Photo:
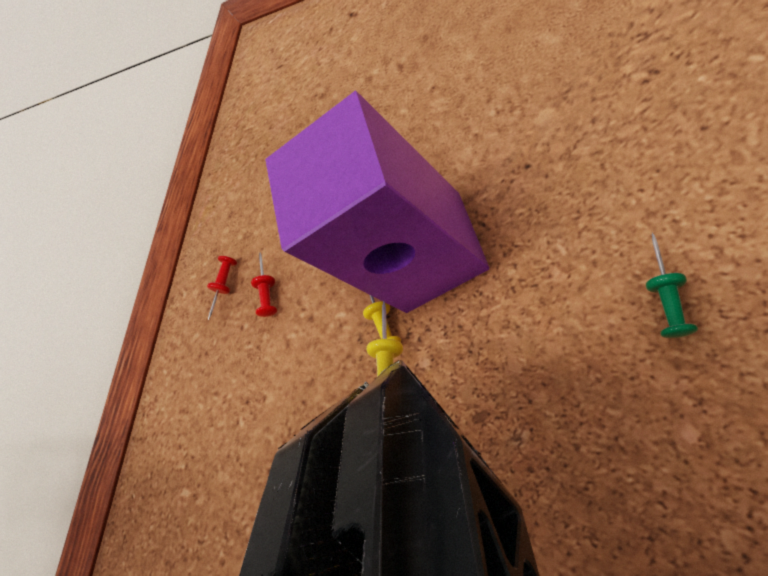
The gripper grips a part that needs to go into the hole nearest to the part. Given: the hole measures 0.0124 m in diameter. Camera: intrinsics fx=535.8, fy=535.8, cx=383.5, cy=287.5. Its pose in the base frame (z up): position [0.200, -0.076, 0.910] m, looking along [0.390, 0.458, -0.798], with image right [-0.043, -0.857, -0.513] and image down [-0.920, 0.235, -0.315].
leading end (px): (383,300)
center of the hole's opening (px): (389,258)
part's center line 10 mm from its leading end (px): (384,340)
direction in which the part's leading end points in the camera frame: [-0.02, -0.86, 0.51]
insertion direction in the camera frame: [-0.24, -0.84, 0.49]
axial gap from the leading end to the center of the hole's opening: 8.6 mm
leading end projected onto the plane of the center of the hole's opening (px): (375,269)
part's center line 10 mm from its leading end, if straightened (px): (394,339)
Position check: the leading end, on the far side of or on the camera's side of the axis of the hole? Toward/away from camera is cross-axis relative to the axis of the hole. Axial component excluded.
far side
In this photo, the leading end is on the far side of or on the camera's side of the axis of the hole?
far side
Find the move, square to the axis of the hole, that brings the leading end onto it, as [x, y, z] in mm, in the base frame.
[1.1, -4.6, 1.0]
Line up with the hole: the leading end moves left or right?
right
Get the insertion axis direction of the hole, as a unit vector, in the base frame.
[0.97, 0.23, 0.00]
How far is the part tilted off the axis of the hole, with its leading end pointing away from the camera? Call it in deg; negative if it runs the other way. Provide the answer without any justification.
2
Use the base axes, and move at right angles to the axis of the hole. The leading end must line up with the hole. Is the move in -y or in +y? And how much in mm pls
4.6 mm -y
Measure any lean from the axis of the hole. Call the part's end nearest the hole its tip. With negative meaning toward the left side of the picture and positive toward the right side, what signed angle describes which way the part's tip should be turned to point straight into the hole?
-13°
